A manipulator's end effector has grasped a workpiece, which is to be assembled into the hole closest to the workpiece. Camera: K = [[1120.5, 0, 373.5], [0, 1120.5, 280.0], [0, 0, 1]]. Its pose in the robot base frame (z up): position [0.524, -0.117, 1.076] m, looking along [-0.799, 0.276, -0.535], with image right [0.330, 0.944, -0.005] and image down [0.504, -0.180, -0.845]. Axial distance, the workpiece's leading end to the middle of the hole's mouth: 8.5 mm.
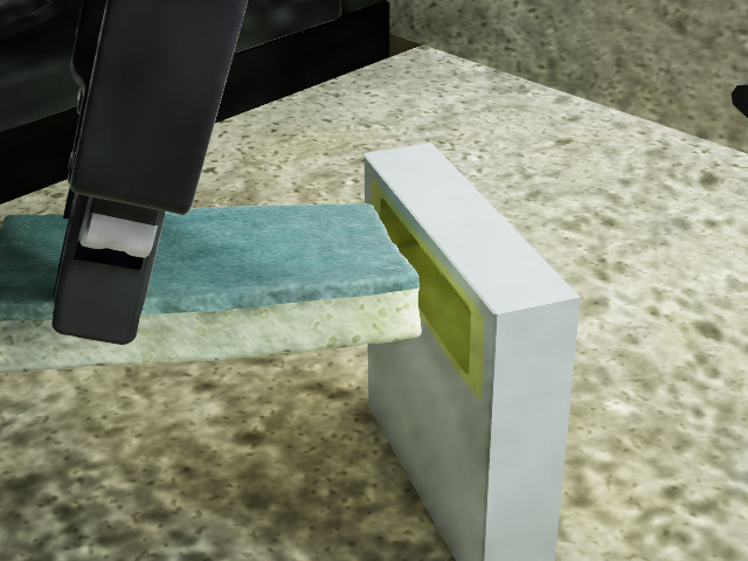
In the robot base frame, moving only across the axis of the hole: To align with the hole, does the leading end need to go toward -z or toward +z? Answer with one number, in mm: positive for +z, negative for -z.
-7.5
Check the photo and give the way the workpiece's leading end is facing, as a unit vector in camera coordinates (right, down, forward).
[0.98, -0.06, 0.20]
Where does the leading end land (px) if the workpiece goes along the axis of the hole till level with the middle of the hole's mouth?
(423, 261)
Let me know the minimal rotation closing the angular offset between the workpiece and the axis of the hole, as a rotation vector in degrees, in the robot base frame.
[4, 0, 8]
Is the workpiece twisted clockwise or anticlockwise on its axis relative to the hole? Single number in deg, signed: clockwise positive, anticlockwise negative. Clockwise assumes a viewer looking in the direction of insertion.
-10
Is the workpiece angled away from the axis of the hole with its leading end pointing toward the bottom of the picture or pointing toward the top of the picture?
Down
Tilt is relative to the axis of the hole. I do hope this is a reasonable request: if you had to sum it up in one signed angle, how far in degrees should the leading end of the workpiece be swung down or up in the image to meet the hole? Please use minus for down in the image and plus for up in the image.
+7°
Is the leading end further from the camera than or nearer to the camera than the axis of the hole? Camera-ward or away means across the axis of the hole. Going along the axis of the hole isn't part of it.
Nearer
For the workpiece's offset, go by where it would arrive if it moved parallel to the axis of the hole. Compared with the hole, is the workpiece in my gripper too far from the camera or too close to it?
It's too close to the camera.
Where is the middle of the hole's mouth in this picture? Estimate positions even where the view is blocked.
(421, 280)
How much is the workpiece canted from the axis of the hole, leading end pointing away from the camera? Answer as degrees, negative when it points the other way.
-4
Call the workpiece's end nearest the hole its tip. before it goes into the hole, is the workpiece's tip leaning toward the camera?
yes
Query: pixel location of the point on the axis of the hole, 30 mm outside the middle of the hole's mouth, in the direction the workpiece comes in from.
(327, 298)
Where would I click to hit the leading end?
(396, 266)
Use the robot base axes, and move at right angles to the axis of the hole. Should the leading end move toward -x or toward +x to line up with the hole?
-x
